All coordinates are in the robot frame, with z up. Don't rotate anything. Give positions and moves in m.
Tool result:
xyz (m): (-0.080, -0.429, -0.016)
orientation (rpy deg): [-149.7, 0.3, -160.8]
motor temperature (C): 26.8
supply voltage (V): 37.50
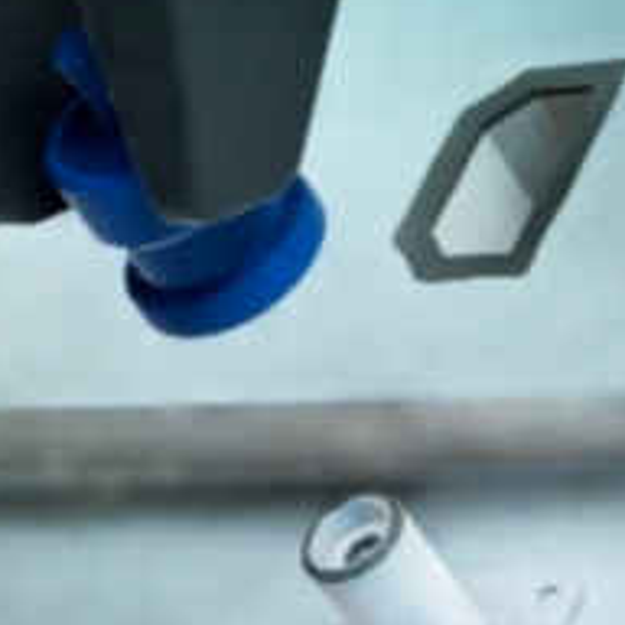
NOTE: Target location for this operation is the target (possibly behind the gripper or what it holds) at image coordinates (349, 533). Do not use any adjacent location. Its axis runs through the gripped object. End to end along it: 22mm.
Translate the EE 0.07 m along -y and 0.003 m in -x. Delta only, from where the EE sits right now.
(-0.003, -0.070, 0.000)
